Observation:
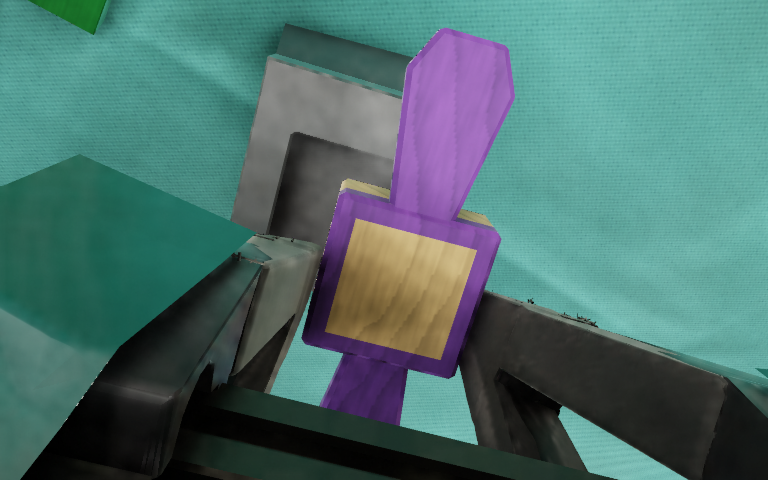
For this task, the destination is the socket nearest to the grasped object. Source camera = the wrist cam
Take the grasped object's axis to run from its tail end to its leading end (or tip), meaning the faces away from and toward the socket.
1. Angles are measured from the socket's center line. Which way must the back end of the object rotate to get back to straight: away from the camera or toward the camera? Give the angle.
Away from the camera, 3°

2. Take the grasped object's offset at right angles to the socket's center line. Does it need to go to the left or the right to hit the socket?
left
